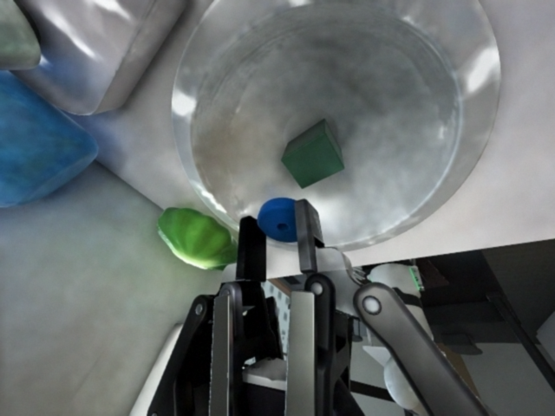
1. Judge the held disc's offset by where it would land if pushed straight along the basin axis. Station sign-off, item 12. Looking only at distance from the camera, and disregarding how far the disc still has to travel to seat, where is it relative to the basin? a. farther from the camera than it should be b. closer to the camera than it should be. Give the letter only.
a
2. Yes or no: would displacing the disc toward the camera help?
Yes
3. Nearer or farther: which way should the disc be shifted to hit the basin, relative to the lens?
Nearer
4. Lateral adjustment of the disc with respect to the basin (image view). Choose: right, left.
Right
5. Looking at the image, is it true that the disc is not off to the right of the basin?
Yes
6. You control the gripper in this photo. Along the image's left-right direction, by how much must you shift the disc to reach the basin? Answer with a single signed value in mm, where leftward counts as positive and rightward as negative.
-11 mm
